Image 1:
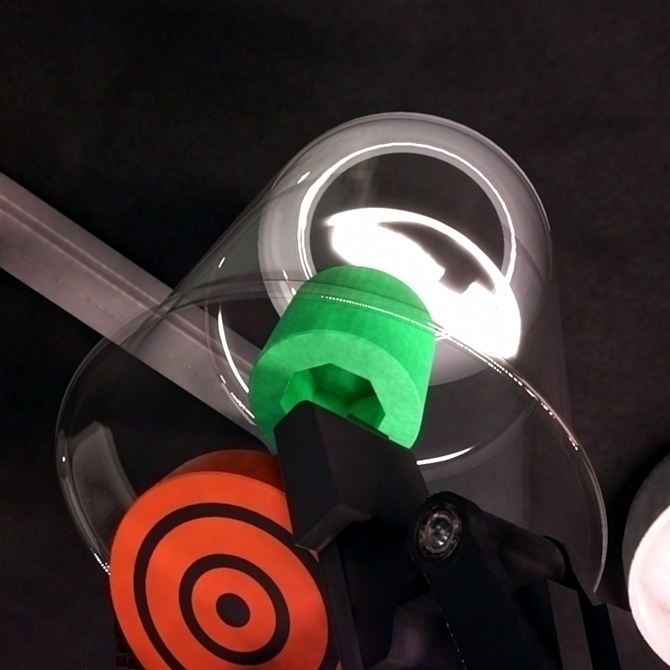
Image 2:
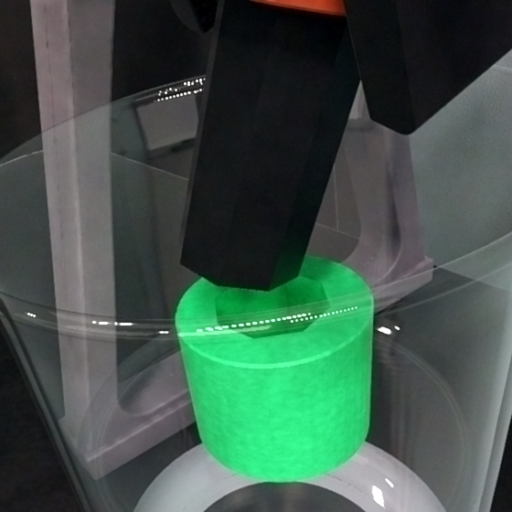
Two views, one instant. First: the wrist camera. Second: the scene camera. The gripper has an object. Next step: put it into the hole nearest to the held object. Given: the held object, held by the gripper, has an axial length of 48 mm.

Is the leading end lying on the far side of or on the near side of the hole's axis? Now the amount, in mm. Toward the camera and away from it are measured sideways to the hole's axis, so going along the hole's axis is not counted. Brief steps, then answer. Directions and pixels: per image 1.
Image 1: leading end at (347, 465), hole at (332, 408)
Image 2: leading end at (236, 259), hole at (270, 302)
Let g be the gap along the axis, d the offset away from image 1's camera, and s the offset to the right in image 1
s ≈ 6.4 mm
In image 1 it looks 9.2 mm out along the axis: 0.63 g + 0.78 d - 0.03 s = 9.2
In image 2 it looks -5.0 mm across the axis (right is positive): -0.84 d - 0.55 s = -5.0
Solving: g = 12.7 mm, d = 1.8 mm
Answer: 1.8 mm to the far side

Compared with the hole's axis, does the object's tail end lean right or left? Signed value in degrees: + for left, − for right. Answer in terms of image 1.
11

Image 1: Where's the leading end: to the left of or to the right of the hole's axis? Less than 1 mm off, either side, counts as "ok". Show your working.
Leading end at (347, 465), hole at (332, 408)
Gap along the axis ≈ 12.8 mm
Pushed straight in, it lands at (359, 424)
Its miss has a component of 31.3 px right
Scale that way ≈ 4.86 px/mm
Offset = 31.3 / 4.86 = 6.4 mm
Answer: Right

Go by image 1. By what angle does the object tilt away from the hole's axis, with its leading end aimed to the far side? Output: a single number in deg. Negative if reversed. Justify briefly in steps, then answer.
Leading end at (347, 465)
30 mm back along its center line: (286, 542)
If it were straight, that would be at (308, 592)
The difference has a component of 31.9 px to the near side
At about 4.27 px/mm, that's 31.9 / 4.27 = 7.5 mm
Its tail end leans asin(7.5 / 30) = 14° that way, so its leading end points to the far side
Answer: 14
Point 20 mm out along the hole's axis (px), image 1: (308, 473)
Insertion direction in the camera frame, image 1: [0.21, -0.51, 0.84]
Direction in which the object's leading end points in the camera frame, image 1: [0.32, -0.22, 0.92]
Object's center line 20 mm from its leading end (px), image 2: (263, 143)
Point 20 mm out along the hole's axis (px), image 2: (261, 205)
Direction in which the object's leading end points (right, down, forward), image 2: [-0.12, 0.78, 0.62]
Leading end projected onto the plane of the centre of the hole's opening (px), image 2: (244, 319)

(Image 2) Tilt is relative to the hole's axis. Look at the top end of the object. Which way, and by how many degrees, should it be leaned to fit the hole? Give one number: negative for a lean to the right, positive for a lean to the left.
+18°

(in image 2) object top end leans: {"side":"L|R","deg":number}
{"side":"R","deg":18}
